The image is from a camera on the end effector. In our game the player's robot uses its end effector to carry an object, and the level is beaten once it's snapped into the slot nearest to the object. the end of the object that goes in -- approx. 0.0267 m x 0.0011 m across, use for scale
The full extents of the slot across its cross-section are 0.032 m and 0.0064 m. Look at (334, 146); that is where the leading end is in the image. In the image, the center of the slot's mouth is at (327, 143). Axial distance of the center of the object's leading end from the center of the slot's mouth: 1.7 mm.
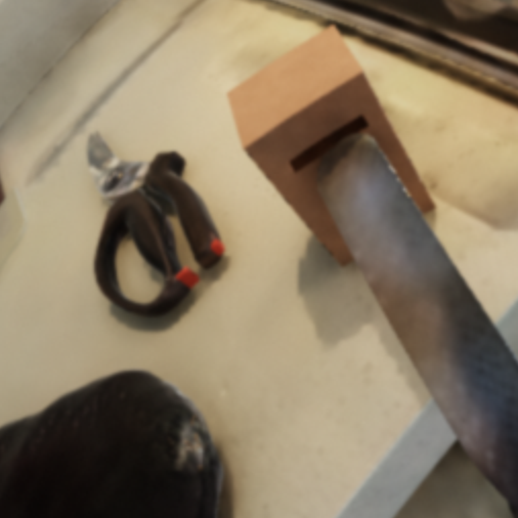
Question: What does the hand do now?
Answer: Swing the object's back end 3° left and 11° to the near side, pivoting on its leading end. Turn it 14° clockwise, as seen from its back end. Shift the object 2 mm left. Then guide it straight in.
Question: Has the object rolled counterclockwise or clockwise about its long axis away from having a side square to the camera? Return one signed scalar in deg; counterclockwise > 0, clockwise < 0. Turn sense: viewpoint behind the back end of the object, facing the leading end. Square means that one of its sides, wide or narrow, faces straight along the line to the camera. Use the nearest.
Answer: 16
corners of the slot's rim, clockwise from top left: (285, 163), (362, 113), (369, 125), (293, 174)
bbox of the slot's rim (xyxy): [285, 113, 369, 174]
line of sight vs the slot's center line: 37°
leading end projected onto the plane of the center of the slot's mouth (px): (333, 143)
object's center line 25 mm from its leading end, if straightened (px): (355, 187)
